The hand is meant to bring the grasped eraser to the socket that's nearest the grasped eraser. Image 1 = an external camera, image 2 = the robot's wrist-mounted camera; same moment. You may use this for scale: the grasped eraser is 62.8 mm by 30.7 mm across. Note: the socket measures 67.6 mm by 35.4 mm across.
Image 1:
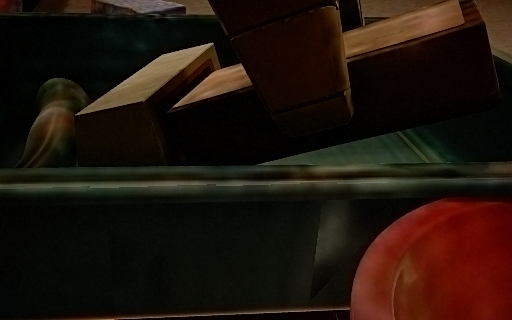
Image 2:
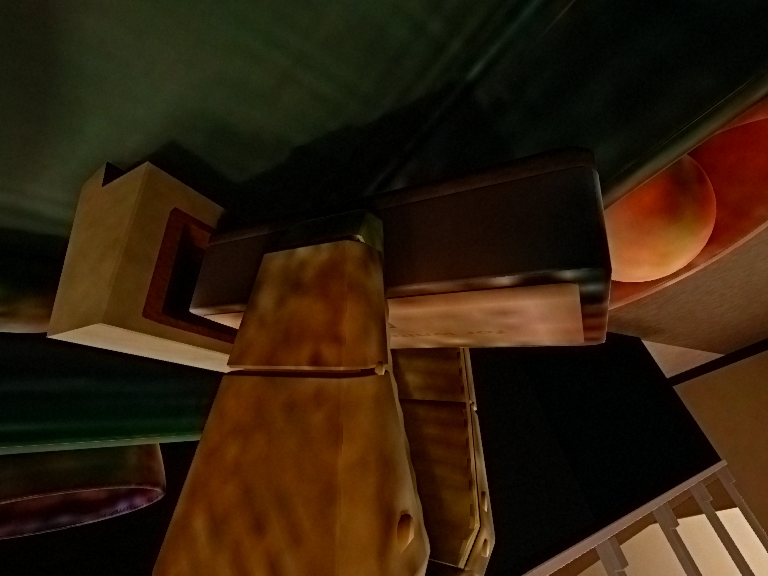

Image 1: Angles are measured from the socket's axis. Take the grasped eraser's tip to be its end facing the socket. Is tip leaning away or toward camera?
away

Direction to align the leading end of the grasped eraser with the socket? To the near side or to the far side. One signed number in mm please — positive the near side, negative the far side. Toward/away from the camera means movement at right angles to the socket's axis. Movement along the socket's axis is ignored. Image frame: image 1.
-3.2

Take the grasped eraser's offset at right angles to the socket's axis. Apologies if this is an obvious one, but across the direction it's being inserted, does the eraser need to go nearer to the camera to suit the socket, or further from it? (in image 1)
further

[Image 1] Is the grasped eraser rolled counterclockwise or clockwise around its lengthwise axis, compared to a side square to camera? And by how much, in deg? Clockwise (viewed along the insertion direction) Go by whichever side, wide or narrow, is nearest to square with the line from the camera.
14.2° counterclockwise

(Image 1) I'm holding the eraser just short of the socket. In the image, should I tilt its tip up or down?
Up

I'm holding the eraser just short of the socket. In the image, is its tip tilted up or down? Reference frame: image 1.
Down
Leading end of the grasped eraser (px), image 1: (202, 121)
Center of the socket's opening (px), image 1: (199, 120)
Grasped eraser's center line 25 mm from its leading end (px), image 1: (252, 107)
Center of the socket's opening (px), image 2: (250, 297)
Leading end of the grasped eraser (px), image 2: (260, 299)
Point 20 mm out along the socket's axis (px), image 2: (287, 288)
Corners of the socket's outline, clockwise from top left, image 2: (185, 220), (308, 286), (301, 356), (161, 314)
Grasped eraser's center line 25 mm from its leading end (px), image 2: (308, 294)
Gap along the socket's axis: 2.4 mm
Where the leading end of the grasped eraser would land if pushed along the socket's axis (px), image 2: (256, 300)
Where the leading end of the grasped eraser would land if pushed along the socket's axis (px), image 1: (197, 122)
